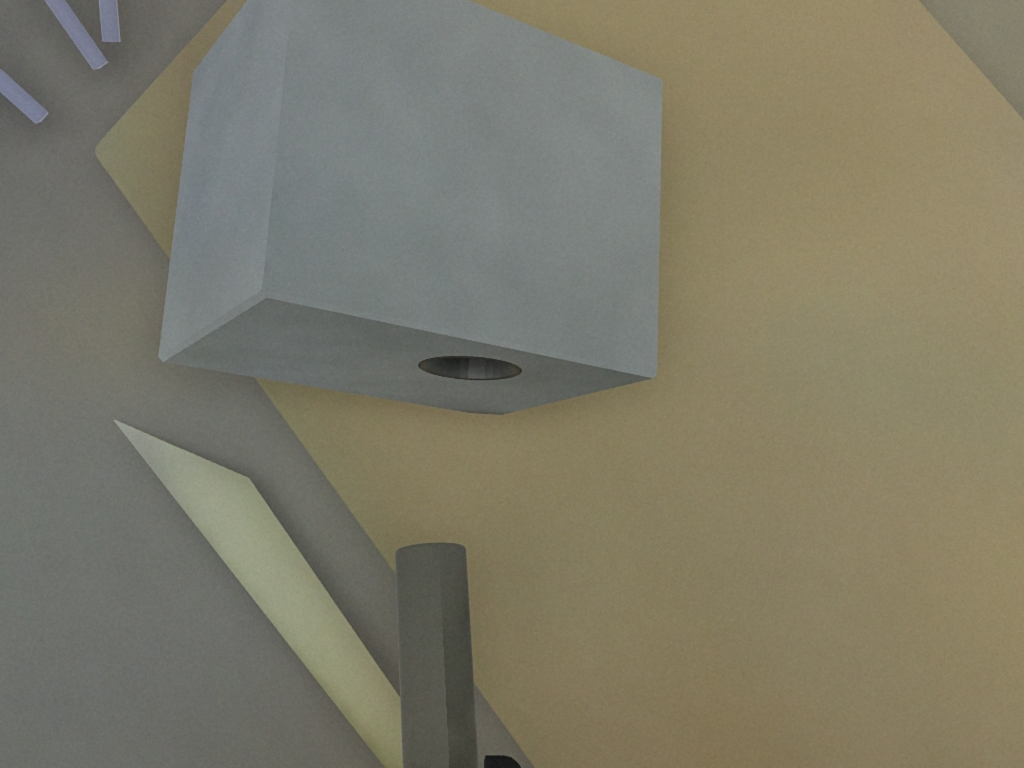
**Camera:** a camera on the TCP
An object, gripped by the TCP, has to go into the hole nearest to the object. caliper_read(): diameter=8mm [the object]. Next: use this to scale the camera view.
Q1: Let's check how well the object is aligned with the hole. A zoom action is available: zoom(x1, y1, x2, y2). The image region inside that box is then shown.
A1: zoom(110, 158, 720, 768)
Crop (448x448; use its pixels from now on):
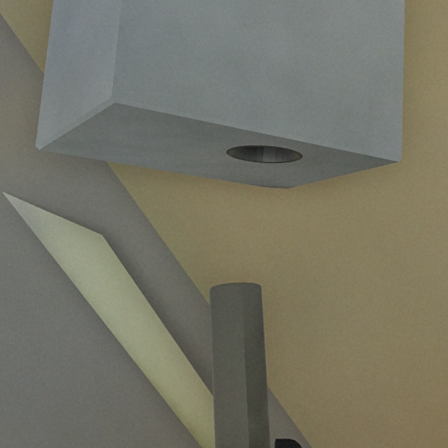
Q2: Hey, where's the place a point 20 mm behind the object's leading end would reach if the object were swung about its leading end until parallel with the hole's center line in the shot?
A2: (226, 423)
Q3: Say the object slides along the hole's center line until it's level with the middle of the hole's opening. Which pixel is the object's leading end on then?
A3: (243, 153)
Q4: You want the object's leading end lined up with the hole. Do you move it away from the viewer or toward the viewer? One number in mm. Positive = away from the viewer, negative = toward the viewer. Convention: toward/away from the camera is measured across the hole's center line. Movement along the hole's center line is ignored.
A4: -0.3
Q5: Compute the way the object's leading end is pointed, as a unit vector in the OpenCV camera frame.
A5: [-0.07, -0.95, 0.32]
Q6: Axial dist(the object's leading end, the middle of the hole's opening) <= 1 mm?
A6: no
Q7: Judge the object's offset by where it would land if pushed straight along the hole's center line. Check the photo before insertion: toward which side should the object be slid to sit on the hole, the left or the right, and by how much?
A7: The right, 3.3 mm
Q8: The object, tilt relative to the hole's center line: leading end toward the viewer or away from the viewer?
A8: away
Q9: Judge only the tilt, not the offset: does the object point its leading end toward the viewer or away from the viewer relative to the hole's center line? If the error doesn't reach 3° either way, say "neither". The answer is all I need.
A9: away
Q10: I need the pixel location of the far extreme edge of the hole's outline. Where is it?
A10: (263, 161)
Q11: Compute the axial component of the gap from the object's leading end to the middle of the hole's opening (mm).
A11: 21.0 mm
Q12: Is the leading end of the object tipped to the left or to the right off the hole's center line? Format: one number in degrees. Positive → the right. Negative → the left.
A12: -6
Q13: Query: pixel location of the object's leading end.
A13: (235, 286)
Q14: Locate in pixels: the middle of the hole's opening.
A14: (264, 154)
